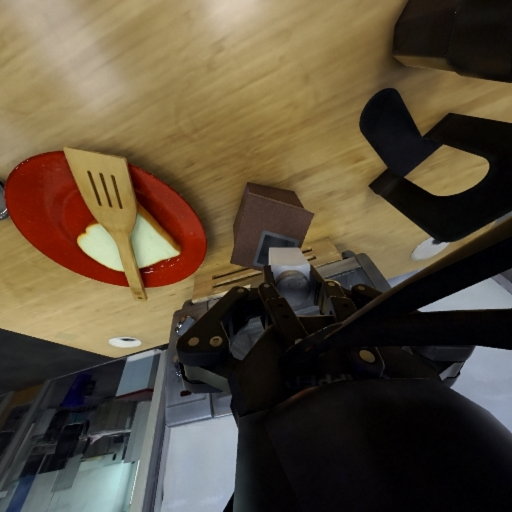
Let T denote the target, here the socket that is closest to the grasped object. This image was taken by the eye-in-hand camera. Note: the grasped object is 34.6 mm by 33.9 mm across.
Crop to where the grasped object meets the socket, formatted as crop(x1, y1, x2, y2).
crop(230, 220, 330, 320)
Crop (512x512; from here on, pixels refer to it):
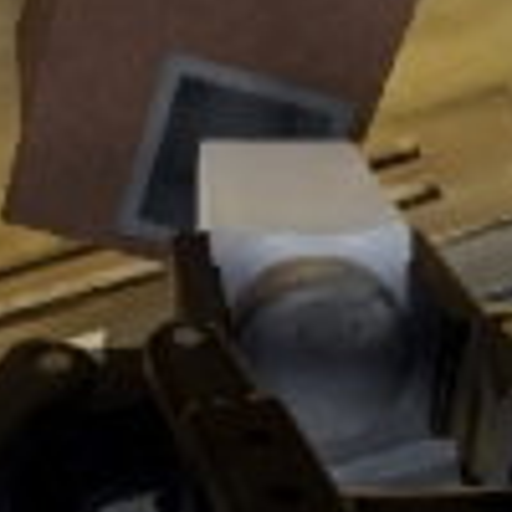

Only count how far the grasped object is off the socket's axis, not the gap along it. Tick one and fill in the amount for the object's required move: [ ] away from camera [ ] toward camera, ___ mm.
Toward camera, 5.3 mm

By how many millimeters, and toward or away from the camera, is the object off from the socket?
5.3 mm away from the camera.

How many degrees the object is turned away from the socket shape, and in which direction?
16° counterclockwise

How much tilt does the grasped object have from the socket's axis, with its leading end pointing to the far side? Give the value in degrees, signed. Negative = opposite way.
2

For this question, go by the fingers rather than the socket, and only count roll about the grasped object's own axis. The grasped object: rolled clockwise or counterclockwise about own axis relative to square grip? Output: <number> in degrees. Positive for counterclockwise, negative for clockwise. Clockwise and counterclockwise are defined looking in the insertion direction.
0

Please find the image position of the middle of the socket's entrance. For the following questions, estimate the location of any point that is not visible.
(232, 168)

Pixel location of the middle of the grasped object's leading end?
(272, 212)

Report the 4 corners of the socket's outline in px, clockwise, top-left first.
(181, 72), (334, 116), (281, 257), (136, 218)

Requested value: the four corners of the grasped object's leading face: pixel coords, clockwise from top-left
(199, 139), (353, 140), (342, 282), (196, 281)

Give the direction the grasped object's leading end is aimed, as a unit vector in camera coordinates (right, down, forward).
[0.02, -0.34, 0.94]

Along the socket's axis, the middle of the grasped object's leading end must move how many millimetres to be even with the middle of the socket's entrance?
Hard to tell at this size: probably 2 to 26 mm. A closer look would settle it.

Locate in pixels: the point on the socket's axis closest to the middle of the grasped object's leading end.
(240, 199)

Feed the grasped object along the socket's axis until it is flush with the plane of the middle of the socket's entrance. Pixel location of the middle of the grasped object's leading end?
(262, 181)

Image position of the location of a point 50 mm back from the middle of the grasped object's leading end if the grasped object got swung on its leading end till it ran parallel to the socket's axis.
(306, 322)
